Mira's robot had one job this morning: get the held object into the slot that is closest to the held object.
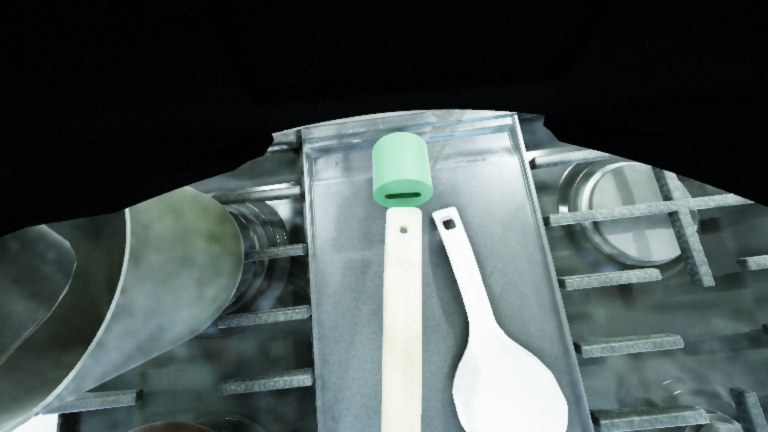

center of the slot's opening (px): [402, 195]
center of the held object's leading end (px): [403, 208]
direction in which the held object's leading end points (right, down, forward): [0.04, -0.92, 0.40]
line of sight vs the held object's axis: 64 degrees
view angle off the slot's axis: 61 degrees
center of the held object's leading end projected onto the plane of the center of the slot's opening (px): [402, 195]
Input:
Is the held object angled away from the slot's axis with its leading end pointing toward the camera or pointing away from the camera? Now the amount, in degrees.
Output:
toward, 1 degree
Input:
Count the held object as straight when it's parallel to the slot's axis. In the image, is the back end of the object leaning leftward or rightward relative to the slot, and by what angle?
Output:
Leftward, 4°
